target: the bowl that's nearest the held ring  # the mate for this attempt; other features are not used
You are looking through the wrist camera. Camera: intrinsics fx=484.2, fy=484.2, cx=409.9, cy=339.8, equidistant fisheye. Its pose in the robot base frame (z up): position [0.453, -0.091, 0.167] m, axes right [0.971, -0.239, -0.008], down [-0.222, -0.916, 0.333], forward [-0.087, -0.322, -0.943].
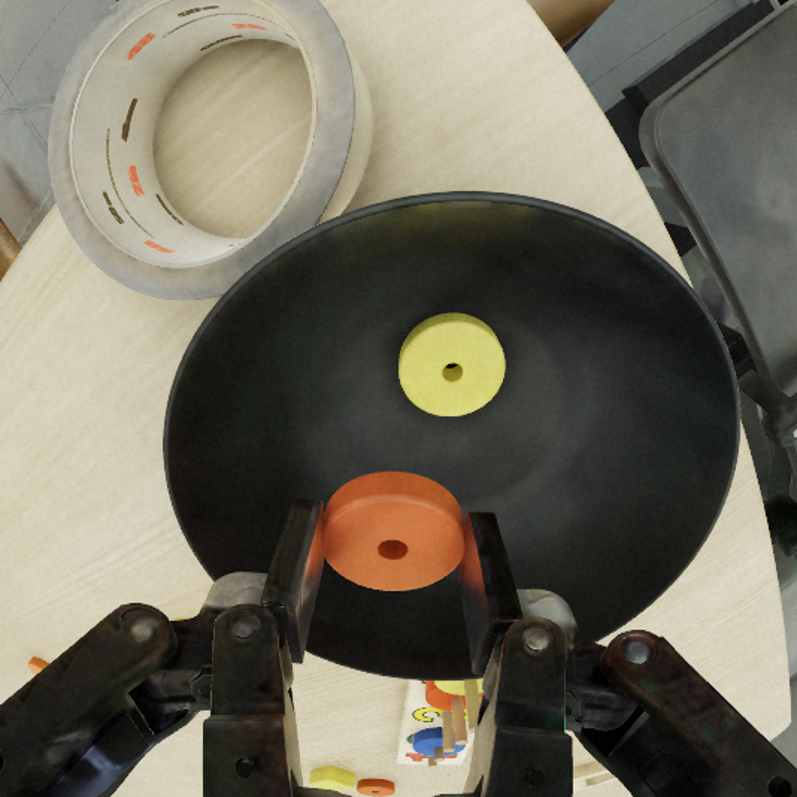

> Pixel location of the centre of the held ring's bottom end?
(393, 521)
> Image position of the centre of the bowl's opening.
(464, 523)
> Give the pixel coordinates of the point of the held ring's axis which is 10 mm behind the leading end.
(392, 548)
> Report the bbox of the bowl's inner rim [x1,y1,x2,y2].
[171, 204, 735, 677]
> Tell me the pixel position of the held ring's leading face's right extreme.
(462, 518)
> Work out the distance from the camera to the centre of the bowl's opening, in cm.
13.5 cm
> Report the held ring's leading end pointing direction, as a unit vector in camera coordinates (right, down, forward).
[-0.01, -0.40, 0.92]
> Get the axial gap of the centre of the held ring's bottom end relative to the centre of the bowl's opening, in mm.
2 mm
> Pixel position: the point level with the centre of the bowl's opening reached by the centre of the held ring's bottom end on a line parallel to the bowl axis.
(393, 516)
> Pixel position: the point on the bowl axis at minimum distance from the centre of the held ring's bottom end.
(465, 528)
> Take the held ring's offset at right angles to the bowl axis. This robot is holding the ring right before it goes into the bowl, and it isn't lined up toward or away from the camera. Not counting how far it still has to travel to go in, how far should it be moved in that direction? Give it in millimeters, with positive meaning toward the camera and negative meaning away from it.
-4 mm
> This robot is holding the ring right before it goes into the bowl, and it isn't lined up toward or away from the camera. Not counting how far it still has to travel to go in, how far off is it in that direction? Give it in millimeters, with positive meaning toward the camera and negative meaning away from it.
+4 mm
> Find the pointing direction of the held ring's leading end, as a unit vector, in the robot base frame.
[0.00, 0.07, -1.00]
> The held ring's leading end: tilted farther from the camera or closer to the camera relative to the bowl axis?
closer
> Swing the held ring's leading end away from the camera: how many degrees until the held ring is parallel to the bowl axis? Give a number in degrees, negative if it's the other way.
4
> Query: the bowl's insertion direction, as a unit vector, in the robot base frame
[0.00, 0.00, -1.00]
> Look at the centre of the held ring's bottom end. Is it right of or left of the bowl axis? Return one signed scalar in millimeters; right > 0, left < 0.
-19
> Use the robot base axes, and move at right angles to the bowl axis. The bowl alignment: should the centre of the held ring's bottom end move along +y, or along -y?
-y
